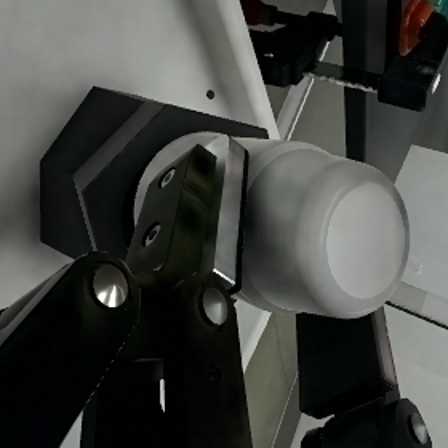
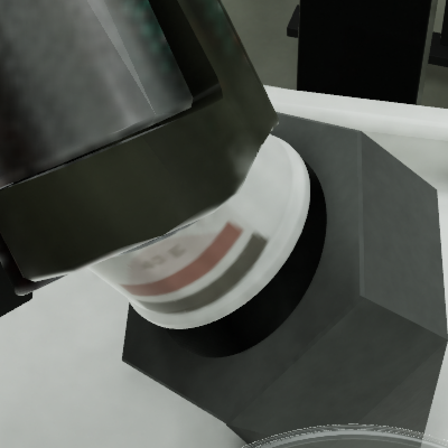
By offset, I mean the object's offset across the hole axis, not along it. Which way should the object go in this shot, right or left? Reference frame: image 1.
It should go left.
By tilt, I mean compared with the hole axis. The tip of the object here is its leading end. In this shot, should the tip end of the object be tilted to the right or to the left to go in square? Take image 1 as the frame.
It should be tilted to the right.
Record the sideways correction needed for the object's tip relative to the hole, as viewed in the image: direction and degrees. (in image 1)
Right, 10°
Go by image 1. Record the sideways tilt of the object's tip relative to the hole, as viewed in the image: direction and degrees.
Left, 10°
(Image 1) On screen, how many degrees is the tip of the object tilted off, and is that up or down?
5°, down
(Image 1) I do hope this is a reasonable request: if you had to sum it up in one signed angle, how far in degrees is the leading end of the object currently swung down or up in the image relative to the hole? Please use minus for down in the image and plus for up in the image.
-5°
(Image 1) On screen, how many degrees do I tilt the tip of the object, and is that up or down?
5°, up
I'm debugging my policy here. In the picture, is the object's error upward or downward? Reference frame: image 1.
Upward
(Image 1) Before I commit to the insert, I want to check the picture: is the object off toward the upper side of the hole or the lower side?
It's off toward the upper side in the picture.
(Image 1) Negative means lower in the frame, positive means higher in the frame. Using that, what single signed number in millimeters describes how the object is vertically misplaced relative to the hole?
+3 mm
